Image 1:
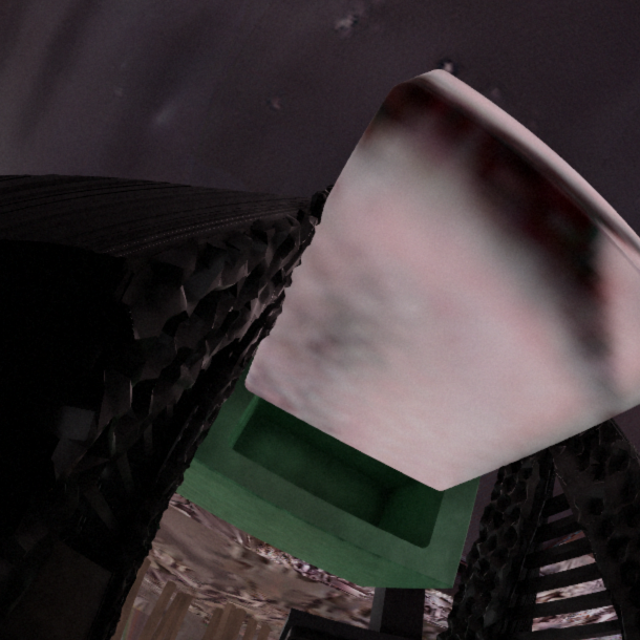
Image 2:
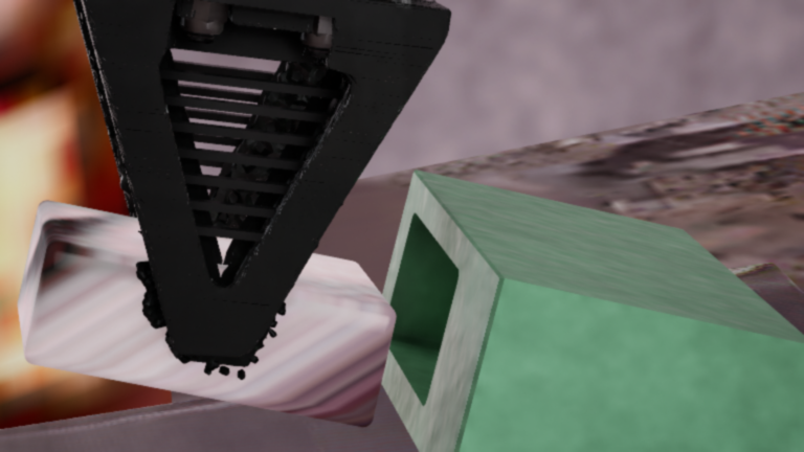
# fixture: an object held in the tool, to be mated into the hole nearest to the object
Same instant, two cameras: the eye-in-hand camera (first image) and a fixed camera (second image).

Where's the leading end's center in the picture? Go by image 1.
(362, 405)
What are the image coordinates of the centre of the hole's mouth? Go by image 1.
(351, 456)
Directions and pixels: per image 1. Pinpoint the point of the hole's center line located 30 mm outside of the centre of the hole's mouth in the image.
(412, 412)
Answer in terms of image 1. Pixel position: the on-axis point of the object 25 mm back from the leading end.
(417, 354)
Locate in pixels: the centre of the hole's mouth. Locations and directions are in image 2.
(419, 305)
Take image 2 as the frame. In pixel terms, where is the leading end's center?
(366, 342)
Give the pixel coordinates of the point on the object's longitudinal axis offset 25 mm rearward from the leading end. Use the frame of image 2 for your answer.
(244, 318)
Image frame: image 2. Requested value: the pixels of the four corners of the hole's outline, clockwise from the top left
(413, 210), (460, 271), (424, 408), (381, 336)
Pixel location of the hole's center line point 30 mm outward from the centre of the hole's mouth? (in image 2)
(275, 274)
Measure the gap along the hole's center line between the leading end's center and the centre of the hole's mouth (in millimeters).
9.6
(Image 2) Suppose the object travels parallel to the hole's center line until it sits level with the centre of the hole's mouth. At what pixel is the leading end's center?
(412, 352)
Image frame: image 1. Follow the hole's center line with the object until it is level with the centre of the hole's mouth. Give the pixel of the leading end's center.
(347, 419)
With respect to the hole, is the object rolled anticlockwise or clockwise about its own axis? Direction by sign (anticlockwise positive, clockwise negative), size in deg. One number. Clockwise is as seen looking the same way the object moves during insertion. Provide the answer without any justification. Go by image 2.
3
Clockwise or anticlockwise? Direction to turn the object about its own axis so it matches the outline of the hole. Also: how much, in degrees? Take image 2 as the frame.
3 degrees clockwise
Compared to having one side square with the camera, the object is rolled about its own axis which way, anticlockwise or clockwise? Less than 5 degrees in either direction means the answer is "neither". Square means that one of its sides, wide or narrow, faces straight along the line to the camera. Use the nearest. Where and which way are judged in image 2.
Clockwise
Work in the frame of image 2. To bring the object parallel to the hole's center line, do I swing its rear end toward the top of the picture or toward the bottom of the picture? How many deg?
1 degree up
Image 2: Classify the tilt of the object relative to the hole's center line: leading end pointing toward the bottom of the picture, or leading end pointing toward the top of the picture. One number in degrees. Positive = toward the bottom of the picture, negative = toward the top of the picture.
-1
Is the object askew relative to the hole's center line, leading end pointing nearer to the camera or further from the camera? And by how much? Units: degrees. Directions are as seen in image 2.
1 degree nearer
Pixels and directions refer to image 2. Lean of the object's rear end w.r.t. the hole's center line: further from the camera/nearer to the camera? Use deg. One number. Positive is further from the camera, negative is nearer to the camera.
1
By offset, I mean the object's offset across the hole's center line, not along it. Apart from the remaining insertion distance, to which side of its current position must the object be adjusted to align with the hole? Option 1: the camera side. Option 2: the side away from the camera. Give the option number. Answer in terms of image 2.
2
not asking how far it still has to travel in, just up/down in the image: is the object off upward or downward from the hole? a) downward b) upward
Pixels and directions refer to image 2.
a
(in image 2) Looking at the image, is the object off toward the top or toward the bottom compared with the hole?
It's off toward the bottom of the image.
